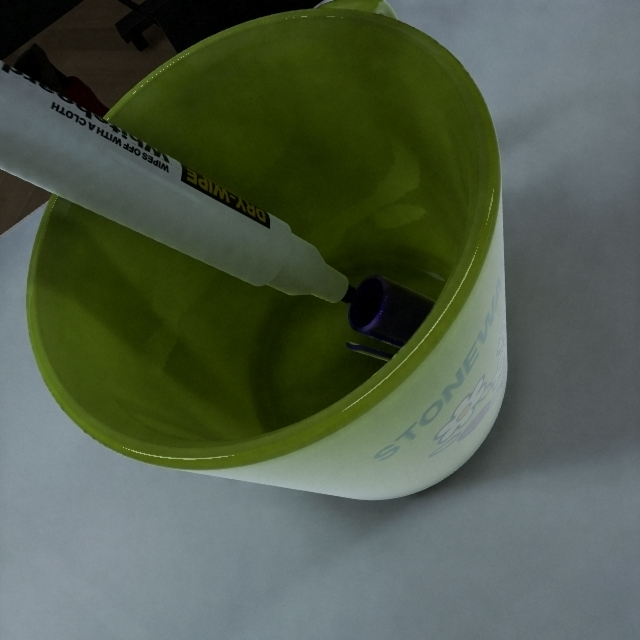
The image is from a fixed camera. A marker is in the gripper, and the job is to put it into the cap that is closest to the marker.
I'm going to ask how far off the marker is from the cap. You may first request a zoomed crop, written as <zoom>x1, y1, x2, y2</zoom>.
<zoom>270, 230, 440, 400</zoom>
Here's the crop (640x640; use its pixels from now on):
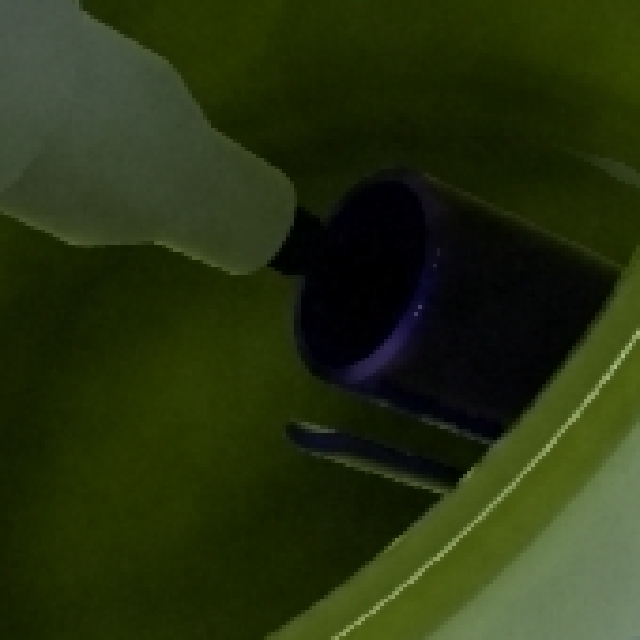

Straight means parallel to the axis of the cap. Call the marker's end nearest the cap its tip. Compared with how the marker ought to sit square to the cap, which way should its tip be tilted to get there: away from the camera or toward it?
Toward it

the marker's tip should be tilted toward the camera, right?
yes

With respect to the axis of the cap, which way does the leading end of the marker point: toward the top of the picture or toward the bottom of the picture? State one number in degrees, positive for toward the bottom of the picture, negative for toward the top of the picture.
3

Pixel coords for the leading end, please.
(334, 263)

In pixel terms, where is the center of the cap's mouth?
(361, 273)

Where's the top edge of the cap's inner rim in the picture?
(400, 181)

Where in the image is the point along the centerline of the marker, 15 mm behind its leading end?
(169, 177)

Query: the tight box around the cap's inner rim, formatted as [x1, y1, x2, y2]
[301, 181, 427, 367]

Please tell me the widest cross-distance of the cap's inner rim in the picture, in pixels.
199 px

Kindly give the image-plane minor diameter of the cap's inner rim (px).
108 px

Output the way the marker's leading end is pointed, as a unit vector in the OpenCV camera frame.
[0.73, 0.32, 0.61]

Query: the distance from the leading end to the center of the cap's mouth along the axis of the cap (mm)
2.4 mm

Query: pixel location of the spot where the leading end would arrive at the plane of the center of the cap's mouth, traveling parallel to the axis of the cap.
(362, 274)

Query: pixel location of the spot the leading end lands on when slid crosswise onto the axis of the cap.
(334, 262)
